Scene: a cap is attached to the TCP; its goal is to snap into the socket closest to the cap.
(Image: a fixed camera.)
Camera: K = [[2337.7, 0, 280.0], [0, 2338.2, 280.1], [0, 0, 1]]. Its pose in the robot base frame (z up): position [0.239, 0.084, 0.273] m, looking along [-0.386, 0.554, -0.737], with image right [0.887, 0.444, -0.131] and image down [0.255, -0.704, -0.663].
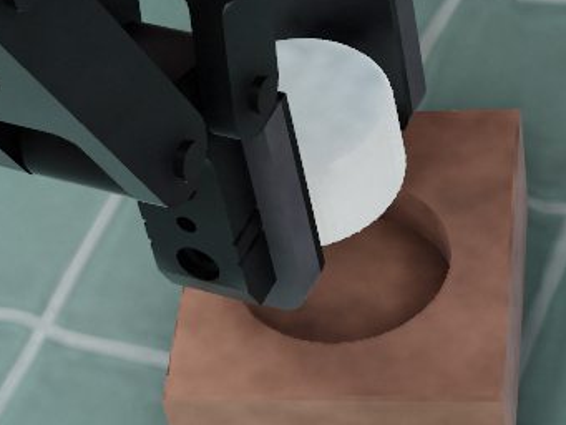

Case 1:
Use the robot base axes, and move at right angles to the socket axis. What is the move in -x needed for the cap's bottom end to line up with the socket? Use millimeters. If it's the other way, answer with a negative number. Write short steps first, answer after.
Move right ≈ 3.7 mm, along [0.84, 0.54, 0.00]
Move away from the camera ≈ -2.6 mm, along [-0.54, 0.84, 0.00]
x: 3.7 × 0.84 + -2.6 × -0.54 = 4.5 mm
So: -4.5
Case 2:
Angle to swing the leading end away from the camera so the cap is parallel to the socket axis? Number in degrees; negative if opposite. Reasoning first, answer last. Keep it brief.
Leading end at (301, 174)
10 mm back along its center line: (290, 125)
If it were straight, that would be at (293, 125)
The difference has a component of 0.8 px away from the camera
At about 4.9 px/mm, that's 0.8 / 4.9 = 0.2 mm
Its top leans asin(0.2 / 10) = 1° that way, so its leading end points toward the camera
So: 1
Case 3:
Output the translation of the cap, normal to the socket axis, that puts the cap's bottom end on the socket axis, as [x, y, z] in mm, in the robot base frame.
[4.5, -0.2, 0.0]
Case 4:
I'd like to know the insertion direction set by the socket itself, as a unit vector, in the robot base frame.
[0.00, 0.00, -1.00]
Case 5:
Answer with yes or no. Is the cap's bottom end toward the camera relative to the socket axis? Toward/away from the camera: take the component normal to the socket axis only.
No
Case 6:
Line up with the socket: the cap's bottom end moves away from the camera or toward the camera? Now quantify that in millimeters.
Toward, 2.6 mm
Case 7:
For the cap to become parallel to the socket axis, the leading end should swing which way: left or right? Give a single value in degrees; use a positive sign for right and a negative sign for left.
-2
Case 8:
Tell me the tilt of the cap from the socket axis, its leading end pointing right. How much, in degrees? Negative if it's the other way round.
2
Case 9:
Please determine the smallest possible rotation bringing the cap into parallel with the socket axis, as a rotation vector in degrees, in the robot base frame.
[0, 2, 0]
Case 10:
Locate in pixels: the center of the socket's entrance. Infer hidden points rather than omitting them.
(341, 259)
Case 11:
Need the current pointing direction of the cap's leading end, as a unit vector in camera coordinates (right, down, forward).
[0.16, 0.67, 0.72]
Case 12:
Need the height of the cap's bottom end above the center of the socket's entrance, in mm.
16.4 mm
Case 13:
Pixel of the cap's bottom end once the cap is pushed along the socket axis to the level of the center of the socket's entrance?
(315, 250)
